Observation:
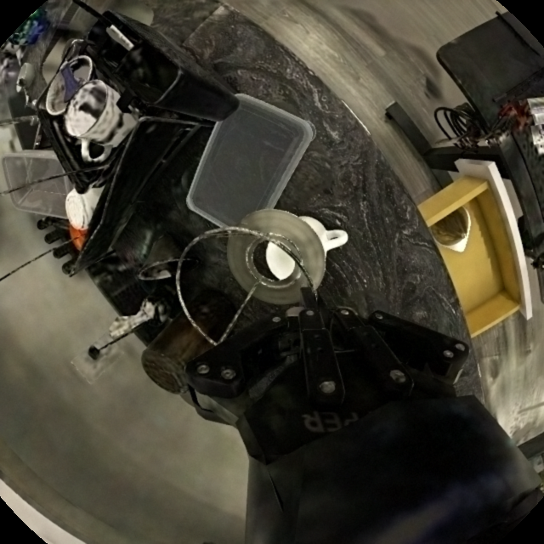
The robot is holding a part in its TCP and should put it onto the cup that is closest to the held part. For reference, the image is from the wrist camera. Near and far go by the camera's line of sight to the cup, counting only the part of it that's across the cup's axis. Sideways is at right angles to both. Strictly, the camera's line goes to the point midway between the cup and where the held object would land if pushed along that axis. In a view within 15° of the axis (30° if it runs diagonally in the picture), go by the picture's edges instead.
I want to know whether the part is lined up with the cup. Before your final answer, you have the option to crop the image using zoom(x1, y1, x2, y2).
zoom(170, 100, 370, 300)
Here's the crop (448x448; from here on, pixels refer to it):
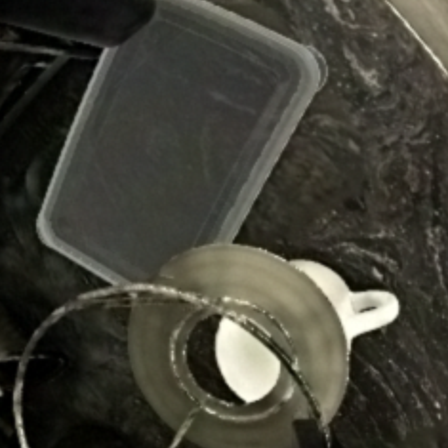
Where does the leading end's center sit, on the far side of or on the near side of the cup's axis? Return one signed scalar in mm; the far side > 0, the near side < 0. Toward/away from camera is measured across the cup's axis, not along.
-24.8
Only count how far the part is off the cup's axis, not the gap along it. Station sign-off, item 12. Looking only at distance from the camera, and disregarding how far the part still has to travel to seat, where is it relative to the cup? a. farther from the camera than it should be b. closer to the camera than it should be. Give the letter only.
b
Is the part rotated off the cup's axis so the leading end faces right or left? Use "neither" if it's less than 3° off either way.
neither
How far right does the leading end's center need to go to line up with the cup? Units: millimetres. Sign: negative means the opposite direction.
19.0
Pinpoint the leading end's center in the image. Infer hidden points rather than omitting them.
(232, 358)
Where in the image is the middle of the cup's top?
(279, 355)
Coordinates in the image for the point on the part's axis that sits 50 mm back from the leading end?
(190, 413)
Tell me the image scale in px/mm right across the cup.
1.7
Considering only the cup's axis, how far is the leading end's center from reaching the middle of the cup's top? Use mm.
Hard to tell at this size: about 51 to 83 mm. A closer look would settle it.
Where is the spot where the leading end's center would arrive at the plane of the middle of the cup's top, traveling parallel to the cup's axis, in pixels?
(271, 303)
